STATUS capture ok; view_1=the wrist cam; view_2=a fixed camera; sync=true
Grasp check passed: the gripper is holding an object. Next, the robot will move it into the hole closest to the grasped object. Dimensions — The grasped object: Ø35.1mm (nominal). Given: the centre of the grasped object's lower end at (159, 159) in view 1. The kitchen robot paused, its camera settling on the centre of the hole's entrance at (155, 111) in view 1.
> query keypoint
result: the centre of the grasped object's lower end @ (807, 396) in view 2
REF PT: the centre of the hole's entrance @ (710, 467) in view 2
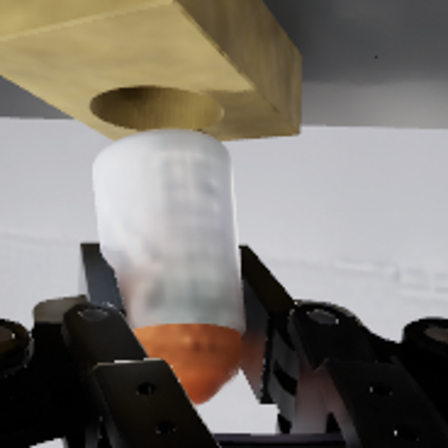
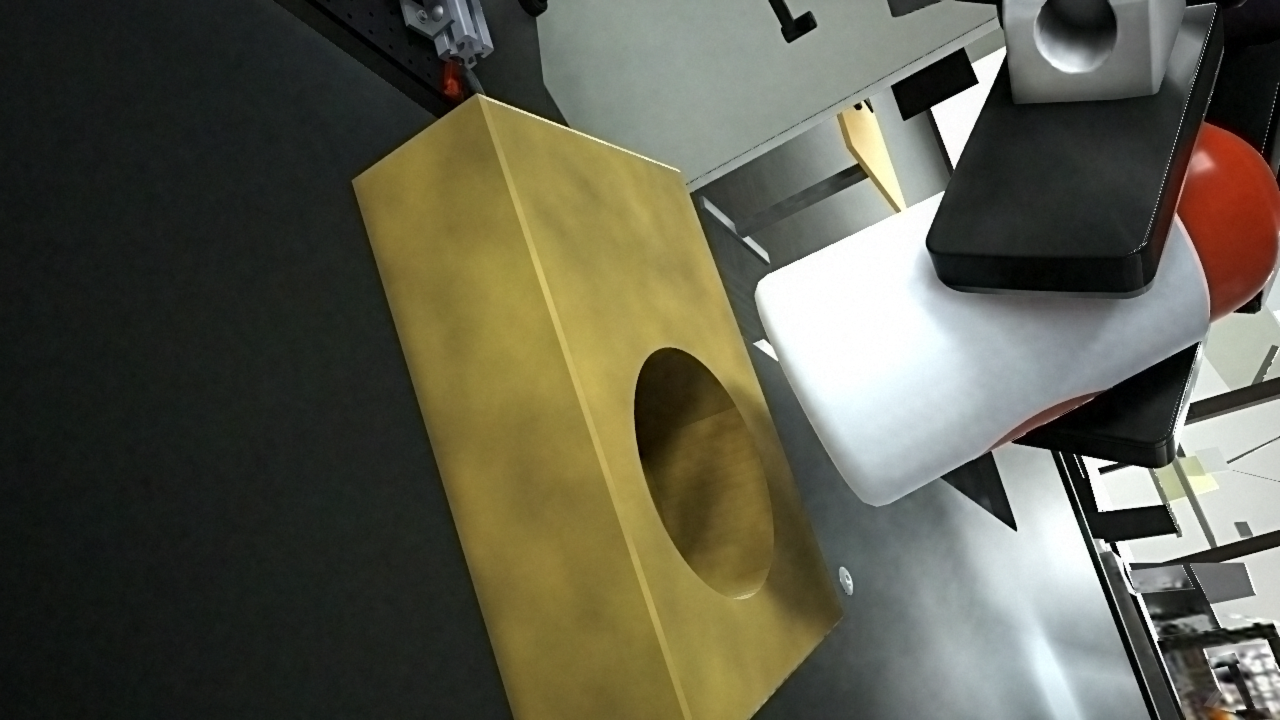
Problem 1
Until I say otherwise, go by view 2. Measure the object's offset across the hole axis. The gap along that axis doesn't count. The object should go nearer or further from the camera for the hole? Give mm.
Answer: Nearer, 5.2 mm.

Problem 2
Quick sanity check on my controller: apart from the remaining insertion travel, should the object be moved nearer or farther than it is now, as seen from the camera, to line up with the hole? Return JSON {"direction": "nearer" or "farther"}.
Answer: {"direction": "nearer"}

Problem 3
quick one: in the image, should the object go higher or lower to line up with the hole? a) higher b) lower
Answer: b

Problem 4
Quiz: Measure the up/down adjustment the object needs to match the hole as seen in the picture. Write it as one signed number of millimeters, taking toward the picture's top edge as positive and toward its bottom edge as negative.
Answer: -4.7 mm

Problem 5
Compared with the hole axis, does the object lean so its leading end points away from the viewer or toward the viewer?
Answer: Toward

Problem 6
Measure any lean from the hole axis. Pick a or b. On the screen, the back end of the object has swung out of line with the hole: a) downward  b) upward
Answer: b

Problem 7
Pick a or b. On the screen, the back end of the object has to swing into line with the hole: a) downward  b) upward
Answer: a

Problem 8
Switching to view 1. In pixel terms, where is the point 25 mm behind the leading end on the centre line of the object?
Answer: (168, 250)

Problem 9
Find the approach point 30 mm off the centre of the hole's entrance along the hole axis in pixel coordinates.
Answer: (146, 218)

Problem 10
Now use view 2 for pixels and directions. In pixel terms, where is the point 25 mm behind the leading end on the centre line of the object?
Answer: (978, 311)

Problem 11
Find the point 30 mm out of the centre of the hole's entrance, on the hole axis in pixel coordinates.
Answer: (914, 396)

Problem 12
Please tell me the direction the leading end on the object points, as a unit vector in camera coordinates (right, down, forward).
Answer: [-0.86, 0.46, 0.24]

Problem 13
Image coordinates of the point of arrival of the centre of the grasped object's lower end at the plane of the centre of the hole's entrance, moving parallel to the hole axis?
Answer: (713, 431)

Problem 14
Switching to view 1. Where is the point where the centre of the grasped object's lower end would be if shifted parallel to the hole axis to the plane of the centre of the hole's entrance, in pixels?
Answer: (164, 103)

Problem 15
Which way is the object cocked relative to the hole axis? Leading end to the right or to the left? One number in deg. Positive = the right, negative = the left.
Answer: -8

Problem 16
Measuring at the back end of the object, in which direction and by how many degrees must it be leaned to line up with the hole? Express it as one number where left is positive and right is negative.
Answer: +8°

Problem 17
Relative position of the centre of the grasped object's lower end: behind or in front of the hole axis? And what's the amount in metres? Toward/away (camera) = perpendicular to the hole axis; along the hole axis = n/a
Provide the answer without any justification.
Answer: 0.0067 m in front

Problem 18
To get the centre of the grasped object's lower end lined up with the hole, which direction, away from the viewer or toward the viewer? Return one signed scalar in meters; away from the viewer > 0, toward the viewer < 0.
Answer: +0.0067
